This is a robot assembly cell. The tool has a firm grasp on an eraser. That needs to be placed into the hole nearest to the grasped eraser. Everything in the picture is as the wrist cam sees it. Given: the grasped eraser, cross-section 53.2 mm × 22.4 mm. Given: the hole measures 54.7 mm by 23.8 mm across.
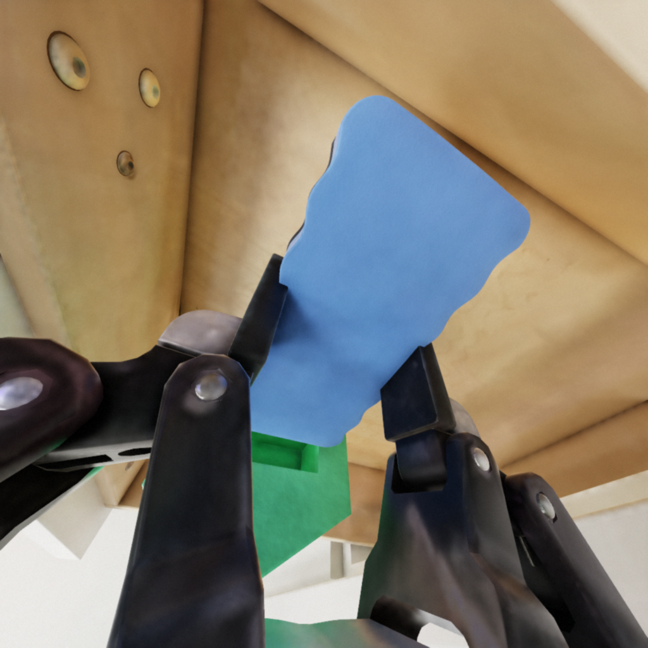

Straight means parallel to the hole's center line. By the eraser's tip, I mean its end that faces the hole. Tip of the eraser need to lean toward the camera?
No
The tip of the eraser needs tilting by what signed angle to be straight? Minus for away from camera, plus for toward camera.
-7°
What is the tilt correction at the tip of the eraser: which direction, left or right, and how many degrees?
Right, 3°
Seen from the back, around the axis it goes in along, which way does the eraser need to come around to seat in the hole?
Clockwise
